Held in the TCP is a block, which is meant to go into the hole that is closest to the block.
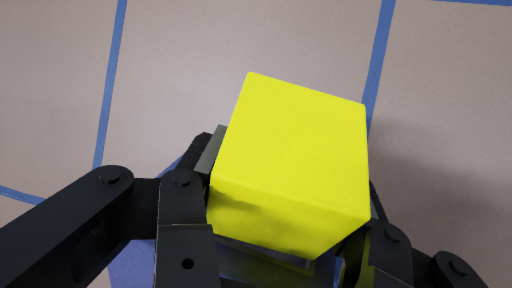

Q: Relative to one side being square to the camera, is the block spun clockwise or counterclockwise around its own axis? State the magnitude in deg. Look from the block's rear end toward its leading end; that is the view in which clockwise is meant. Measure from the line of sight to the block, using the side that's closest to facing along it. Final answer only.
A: 14 deg counterclockwise
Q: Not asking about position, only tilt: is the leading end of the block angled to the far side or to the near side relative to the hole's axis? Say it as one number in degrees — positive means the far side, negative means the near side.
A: +23
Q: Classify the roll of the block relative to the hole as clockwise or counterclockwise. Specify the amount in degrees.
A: 11 deg counterclockwise
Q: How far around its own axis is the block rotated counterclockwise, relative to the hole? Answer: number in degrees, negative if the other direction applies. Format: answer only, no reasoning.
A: +11
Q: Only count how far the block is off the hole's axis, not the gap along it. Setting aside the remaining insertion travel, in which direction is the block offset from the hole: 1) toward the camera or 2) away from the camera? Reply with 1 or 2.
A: 1
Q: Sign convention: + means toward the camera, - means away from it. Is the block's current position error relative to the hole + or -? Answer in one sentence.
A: The error is +.
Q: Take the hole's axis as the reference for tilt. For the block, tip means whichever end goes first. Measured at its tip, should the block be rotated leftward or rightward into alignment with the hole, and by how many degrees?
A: Rightward, 8°
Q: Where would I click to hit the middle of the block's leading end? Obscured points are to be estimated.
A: (269, 195)
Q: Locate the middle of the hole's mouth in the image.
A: (265, 208)
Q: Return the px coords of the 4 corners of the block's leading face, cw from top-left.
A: (233, 141), (321, 166), (313, 261), (203, 231)
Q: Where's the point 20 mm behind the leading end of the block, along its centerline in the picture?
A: (279, 175)
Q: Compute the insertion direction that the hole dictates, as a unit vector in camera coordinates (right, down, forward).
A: [-0.12, 0.87, 0.49]
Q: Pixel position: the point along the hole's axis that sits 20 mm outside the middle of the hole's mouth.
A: (271, 177)
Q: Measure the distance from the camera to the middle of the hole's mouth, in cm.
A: 15.0 cm
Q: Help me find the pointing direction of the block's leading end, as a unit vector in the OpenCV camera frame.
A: [-0.18, 0.58, 0.79]
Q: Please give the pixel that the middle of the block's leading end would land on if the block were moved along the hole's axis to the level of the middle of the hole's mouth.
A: (265, 215)
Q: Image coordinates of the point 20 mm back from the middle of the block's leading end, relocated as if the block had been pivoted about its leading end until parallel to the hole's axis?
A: (275, 160)
